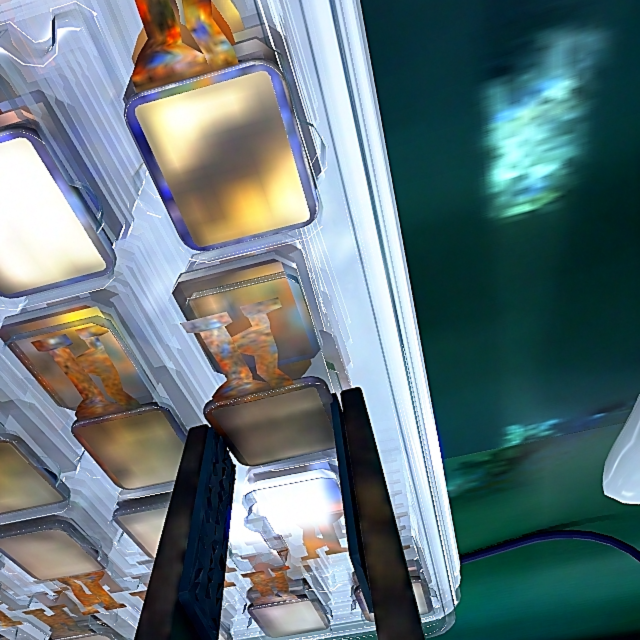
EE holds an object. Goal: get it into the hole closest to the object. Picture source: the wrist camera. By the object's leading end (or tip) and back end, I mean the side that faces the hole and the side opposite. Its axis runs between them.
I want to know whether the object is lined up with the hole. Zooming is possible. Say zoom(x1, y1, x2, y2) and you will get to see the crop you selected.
zoom(50, 180, 410, 540)
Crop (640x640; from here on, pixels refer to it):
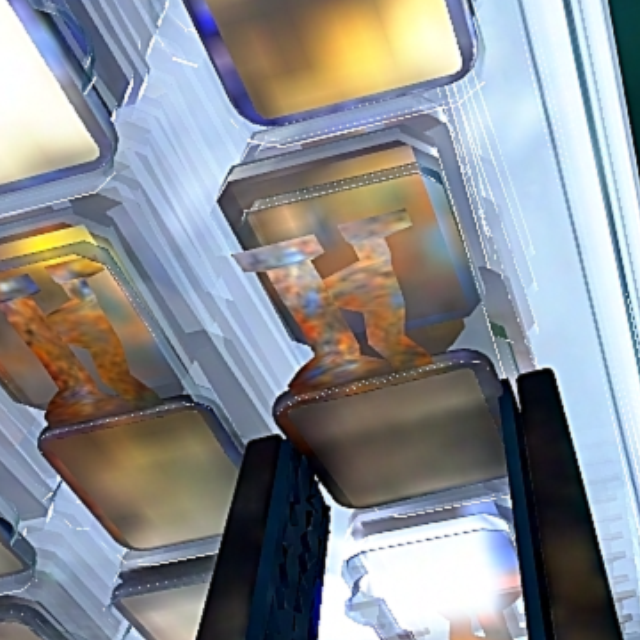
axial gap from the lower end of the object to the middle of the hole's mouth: 8.5 mm
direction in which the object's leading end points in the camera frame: [-0.13, -0.74, 0.66]
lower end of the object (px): [407, 429]

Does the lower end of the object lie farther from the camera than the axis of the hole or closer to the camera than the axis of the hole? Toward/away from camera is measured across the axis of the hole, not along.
farther

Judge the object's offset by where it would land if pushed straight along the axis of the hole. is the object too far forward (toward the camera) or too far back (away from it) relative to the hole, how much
too far back, 4.9 mm
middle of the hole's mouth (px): [406, 370]

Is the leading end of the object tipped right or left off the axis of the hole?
left

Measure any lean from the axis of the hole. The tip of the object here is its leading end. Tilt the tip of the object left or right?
Right
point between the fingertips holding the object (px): [414, 450]

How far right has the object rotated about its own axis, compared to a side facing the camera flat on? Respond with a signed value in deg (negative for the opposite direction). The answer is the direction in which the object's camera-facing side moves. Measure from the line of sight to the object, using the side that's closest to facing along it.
-13

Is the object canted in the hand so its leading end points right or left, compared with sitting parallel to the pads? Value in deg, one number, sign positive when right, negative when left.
0

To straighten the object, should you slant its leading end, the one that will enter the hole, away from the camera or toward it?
away

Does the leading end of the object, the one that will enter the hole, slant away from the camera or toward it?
toward
